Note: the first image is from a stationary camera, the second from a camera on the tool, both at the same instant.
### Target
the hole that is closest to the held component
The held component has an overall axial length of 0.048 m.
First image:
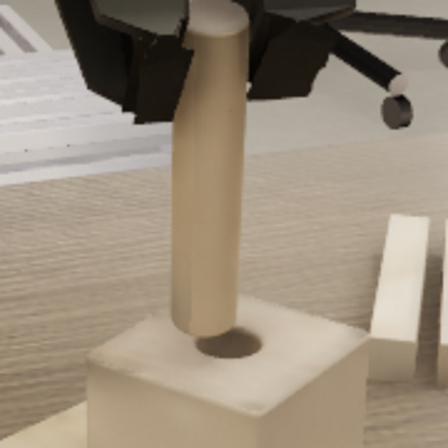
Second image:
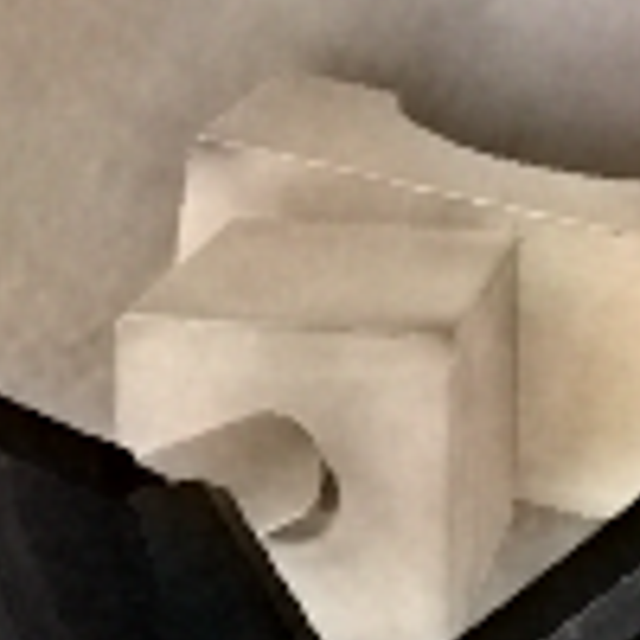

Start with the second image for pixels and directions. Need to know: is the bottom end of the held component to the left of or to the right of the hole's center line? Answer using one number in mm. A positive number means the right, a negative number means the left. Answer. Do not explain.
+0.8
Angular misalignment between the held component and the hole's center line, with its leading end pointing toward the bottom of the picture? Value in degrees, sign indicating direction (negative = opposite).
+11
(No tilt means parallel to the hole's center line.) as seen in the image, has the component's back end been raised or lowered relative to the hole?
it's been raised.
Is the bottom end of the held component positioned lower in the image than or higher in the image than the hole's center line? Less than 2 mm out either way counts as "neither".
higher
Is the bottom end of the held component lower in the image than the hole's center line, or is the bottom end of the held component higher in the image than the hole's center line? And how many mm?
higher, 5.0 mm
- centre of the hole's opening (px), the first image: x=228, y=341
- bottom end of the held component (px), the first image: x=203, y=317
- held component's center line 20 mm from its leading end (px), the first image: x=207, y=200
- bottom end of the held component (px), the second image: x=272, y=466
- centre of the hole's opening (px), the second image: x=282, y=493
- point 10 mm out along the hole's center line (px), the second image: x=245, y=543
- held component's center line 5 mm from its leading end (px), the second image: x=244, y=478
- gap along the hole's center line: 5.6 mm
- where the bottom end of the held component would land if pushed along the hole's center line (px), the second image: x=292, y=440
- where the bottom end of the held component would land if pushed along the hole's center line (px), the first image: x=203, y=353
